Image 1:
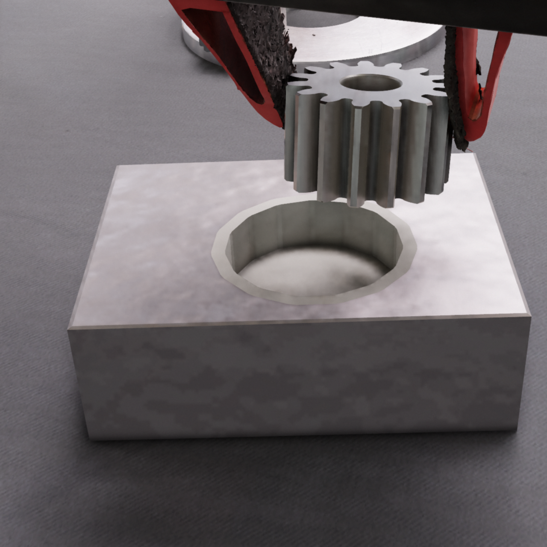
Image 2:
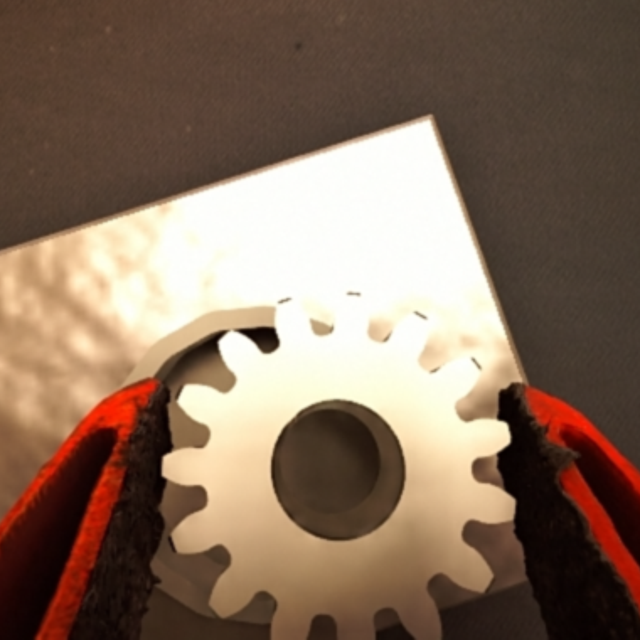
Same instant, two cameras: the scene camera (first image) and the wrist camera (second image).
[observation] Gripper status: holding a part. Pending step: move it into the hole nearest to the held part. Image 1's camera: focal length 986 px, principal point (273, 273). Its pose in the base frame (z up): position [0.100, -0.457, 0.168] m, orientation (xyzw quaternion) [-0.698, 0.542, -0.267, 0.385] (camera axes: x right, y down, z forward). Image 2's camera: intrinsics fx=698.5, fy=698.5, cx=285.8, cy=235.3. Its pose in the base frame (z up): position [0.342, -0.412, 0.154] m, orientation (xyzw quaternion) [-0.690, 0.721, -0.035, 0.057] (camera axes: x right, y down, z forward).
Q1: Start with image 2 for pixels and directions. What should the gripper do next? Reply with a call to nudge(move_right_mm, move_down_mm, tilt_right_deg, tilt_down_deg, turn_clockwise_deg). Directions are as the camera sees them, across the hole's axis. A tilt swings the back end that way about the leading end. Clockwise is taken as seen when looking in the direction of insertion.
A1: nudge(-13.4, 3.8, -1, 8, 0)
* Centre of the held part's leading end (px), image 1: (365, 177)
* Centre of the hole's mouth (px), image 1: (313, 244)
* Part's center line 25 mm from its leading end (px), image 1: (370, 83)
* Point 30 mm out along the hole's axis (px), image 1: (311, 145)
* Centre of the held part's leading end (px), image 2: (329, 460)
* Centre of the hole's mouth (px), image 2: (253, 460)
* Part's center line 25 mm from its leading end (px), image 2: (337, 468)
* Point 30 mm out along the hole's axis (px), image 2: (235, 500)
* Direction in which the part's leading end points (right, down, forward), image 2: [0.02, 0.27, 0.96]
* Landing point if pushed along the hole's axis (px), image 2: (326, 438)
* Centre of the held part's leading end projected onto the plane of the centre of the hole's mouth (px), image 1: (364, 243)
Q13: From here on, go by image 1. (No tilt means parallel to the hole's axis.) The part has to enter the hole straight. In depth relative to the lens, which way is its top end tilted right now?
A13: Away from the lens
